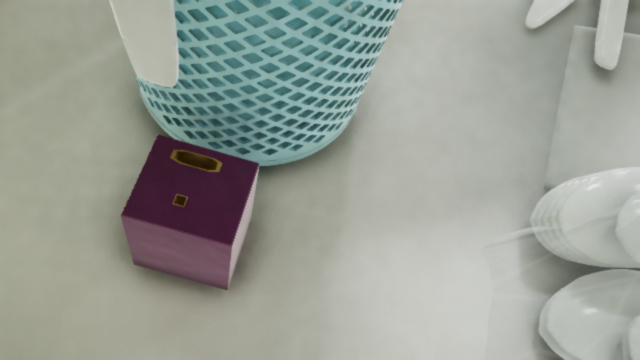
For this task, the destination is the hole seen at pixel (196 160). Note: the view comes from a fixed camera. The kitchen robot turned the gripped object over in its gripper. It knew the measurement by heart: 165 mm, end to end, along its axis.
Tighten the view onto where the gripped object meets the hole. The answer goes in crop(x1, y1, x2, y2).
crop(30, 0, 300, 270)
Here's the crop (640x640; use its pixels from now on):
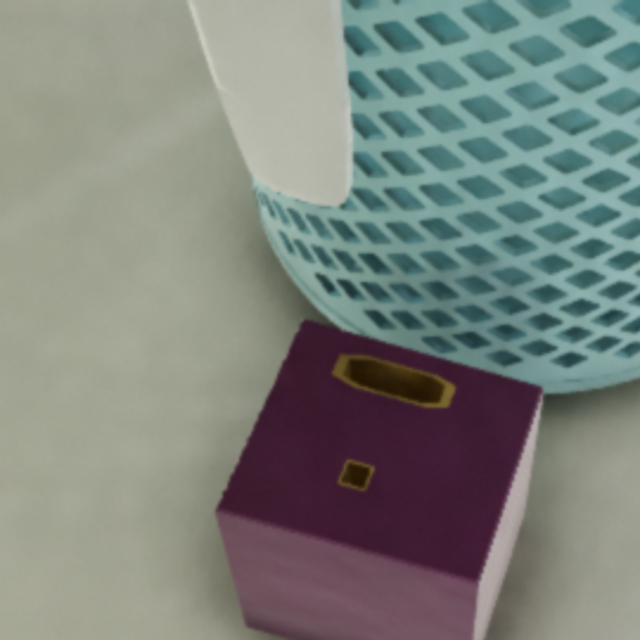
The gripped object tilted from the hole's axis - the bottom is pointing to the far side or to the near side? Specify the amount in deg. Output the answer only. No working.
Far side, 9.9°
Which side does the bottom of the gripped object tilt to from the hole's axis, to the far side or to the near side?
Far side
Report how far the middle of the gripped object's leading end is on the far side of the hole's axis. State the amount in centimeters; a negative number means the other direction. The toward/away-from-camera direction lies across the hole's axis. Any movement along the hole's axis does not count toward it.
0.15
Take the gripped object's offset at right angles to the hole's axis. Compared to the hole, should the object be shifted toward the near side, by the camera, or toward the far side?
Toward the near side, 1.5 mm.
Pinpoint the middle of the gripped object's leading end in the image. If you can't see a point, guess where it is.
(304, 192)
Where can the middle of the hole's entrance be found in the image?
(394, 380)
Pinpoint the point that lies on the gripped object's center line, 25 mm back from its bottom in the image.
(267, 37)
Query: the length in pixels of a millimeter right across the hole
8.8
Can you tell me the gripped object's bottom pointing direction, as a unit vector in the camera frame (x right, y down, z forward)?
[-0.14, 0.33, 0.93]
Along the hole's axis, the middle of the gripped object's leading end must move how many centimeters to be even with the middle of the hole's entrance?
3.27 cm
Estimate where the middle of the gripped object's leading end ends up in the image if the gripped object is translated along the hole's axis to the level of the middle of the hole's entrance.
(323, 372)
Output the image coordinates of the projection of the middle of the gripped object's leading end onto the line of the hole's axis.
(390, 203)
